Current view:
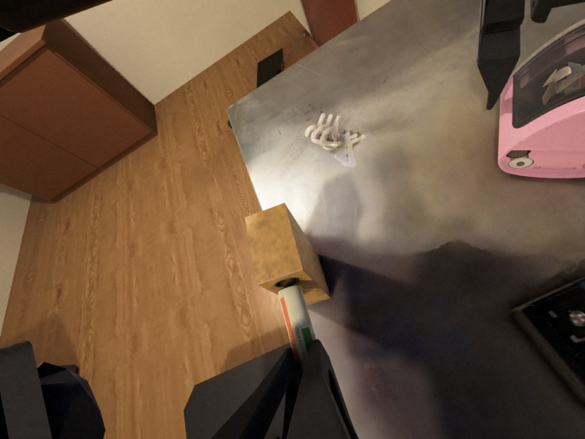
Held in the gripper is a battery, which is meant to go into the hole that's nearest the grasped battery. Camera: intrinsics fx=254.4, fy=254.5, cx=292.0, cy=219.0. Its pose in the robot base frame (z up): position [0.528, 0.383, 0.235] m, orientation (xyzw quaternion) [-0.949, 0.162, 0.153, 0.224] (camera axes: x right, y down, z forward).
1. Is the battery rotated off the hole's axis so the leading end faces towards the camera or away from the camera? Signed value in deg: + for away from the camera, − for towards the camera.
-3
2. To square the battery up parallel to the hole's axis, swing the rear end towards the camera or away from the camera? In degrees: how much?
Towards, 3 degrees
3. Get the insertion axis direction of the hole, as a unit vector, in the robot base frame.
[0.00, 1.00, 0.00]
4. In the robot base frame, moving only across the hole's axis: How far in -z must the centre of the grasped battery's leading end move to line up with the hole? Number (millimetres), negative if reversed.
-4
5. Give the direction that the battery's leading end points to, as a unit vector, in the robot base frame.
[-0.01, 1.00, 0.06]
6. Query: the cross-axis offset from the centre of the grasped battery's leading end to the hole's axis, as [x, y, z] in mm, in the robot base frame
[1.0, 0.0, 3.5]
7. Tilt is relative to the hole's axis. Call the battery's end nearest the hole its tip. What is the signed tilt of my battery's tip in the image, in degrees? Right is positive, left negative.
-2°
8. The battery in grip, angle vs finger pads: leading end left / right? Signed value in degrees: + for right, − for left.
0
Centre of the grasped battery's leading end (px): [289, 288]
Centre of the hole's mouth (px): [287, 282]
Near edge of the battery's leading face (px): [288, 285]
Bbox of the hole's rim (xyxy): [274, 277, 299, 286]
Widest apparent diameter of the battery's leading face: 24 px
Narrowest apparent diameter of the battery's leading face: 5 px
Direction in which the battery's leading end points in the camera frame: [-0.27, -0.86, 0.43]
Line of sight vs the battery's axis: 79 degrees
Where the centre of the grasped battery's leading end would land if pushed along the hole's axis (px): [288, 284]
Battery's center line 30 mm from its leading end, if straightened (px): [301, 341]
